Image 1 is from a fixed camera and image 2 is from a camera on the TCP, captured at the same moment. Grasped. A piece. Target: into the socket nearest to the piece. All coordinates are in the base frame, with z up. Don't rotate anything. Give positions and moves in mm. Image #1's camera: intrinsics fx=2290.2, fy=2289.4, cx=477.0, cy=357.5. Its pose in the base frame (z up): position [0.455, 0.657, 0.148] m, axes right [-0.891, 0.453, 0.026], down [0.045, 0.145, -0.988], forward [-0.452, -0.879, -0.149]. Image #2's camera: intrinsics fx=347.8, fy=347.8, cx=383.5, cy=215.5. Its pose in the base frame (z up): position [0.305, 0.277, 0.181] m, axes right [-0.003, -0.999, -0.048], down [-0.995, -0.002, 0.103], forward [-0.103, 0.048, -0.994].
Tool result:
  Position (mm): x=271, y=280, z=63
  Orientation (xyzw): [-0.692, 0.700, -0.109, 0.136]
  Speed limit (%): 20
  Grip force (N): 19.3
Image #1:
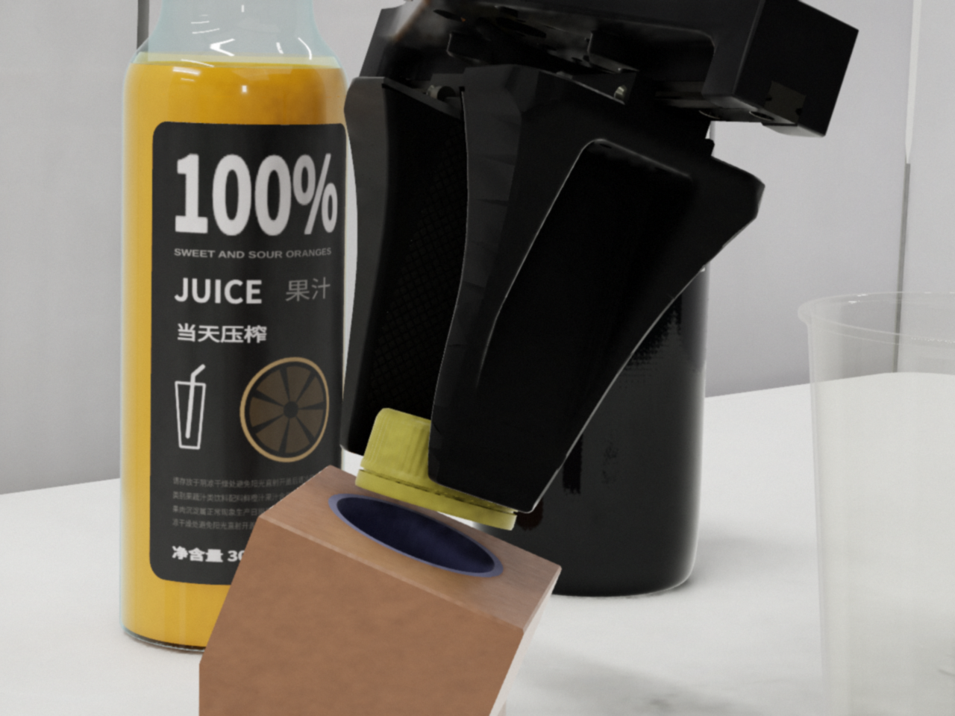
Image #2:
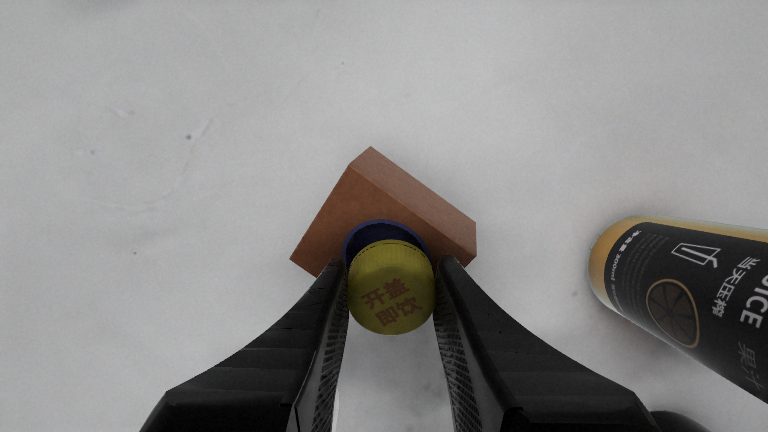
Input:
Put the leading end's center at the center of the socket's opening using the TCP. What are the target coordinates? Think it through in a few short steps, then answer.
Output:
Now at x=271, y=280, z=63
Move by x=5, y=2, z=-4
x: 271 + 5 = 276
y: 280 + 2 = 282
z: 63 - 4 = 59
So: x=276, y=282, z=59
